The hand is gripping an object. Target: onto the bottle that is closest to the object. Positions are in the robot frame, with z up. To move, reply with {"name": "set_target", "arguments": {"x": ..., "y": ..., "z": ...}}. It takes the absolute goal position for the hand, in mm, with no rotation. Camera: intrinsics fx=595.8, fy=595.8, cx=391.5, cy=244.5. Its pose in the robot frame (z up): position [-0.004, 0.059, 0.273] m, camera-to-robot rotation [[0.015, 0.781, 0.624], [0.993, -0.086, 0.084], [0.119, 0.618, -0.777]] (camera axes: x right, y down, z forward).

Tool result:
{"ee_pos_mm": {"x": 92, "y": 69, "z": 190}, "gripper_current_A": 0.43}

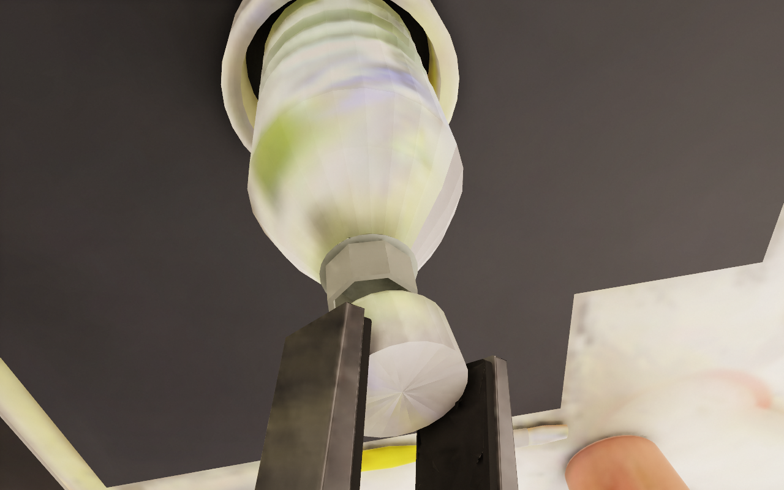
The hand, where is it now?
{"x": 92, "y": 69, "z": 190}
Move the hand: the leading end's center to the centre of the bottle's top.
{"name": "set_target", "arguments": {"x": 97, "y": 68, "z": 176}}
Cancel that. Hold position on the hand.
{"name": "set_target", "arguments": {"x": 92, "y": 69, "z": 190}}
